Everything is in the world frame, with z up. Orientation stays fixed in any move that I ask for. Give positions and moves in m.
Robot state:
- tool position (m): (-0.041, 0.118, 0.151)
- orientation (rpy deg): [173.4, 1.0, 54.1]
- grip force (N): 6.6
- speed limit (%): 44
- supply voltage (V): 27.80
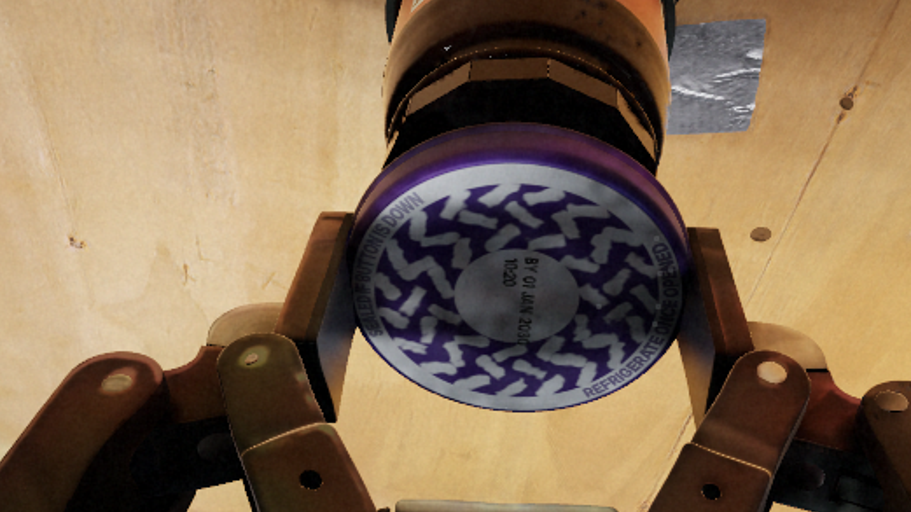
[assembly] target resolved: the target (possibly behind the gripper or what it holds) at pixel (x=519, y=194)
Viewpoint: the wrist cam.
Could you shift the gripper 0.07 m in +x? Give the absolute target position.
(0.029, 0.118, 0.151)
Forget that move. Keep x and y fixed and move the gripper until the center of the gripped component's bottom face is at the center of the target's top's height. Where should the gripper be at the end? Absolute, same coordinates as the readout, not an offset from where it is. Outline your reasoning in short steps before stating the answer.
Now at (-0.041, 0.118, 0.151)
Move by (0.000, 0.000, -0.025)
x: -0.041 + 0.000 = -0.041
y: 0.118 + 0.000 = 0.118
z: 0.151 - 0.025 = 0.126
Final answer: (-0.041, 0.118, 0.126)
